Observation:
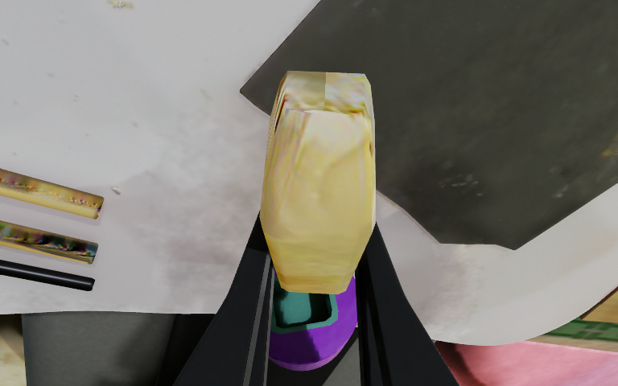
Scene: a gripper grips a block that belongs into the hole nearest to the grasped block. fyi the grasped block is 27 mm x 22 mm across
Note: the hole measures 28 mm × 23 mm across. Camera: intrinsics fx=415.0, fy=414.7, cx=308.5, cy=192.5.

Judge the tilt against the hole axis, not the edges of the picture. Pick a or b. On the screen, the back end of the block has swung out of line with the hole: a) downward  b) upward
a
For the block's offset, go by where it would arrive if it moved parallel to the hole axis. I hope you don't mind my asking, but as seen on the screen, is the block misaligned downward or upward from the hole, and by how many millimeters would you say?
Upward, 5.2 mm
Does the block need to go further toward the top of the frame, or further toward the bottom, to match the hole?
Further toward the bottom
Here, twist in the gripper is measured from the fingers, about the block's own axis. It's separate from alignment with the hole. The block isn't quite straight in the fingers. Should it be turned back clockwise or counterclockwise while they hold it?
It should be turned back counterclockwise, 2 degrees.
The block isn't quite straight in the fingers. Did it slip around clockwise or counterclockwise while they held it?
It slipped around clockwise, 2 degrees.
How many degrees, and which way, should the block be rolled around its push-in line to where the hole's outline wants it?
13° counterclockwise.
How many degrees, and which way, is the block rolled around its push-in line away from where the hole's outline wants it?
13° clockwise.
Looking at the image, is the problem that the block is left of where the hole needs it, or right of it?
It's right of it.
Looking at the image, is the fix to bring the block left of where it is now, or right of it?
The fix is to bring it left.
